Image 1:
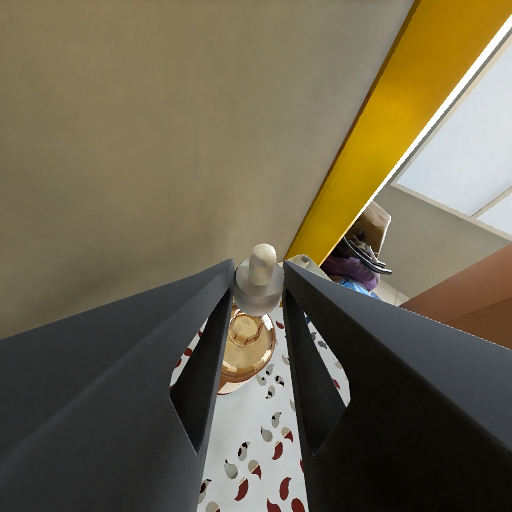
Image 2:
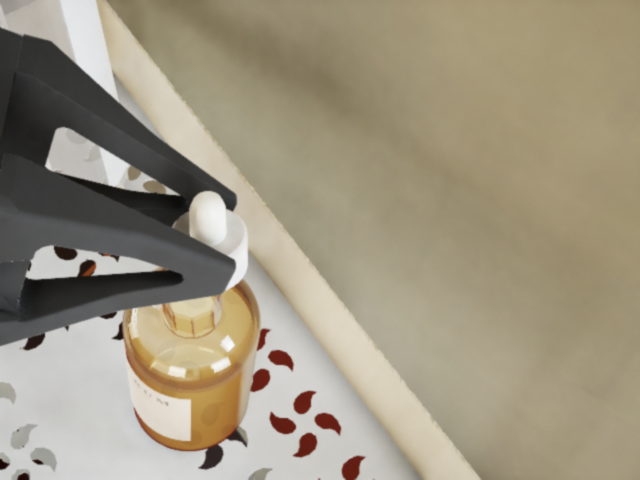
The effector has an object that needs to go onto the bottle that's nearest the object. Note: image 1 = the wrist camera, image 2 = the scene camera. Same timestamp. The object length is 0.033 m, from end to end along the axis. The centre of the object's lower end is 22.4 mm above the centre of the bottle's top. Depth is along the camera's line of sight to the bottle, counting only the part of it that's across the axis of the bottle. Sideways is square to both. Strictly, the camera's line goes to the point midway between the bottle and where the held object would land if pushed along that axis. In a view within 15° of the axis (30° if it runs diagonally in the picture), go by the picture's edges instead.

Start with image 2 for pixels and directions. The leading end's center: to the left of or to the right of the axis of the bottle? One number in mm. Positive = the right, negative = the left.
6.4
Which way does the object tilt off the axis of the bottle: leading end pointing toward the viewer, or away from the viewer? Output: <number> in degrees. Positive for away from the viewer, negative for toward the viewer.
-11
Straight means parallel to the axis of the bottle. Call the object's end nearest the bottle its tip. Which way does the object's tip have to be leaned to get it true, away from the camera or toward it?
Away
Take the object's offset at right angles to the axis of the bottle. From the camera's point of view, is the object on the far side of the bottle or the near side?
The near side
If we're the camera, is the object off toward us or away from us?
toward us
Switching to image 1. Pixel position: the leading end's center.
[256, 293]
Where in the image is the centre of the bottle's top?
[248, 321]
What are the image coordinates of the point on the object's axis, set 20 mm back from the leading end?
[257, 271]
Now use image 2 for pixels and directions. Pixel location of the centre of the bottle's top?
[191, 294]
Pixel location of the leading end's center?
[209, 263]
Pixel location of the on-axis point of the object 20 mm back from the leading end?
[204, 222]
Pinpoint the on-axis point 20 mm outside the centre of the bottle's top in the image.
[189, 266]
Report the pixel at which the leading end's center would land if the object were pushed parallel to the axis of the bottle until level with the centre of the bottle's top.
[210, 295]
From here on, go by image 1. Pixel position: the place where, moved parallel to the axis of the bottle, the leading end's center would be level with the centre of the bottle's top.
[249, 311]
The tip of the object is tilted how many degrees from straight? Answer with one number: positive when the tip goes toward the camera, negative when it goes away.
-7°
